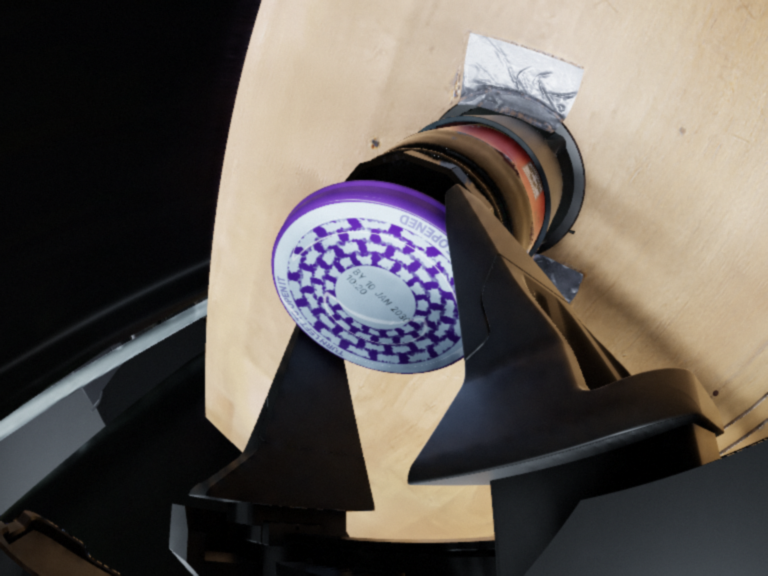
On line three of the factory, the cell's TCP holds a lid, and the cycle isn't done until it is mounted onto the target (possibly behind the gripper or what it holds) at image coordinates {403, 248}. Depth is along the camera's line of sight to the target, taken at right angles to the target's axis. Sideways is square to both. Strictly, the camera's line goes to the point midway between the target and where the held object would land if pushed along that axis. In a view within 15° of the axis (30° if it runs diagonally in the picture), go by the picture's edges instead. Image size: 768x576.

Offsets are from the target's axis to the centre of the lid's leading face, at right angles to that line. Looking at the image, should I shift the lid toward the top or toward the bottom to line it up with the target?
Shift it toward the top of the image.

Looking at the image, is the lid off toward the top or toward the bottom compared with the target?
It's off toward the bottom of the image.

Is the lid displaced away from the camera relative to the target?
Yes

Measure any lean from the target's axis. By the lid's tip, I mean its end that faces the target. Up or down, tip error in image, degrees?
Up 18°

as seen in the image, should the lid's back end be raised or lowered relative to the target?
it should be raised.
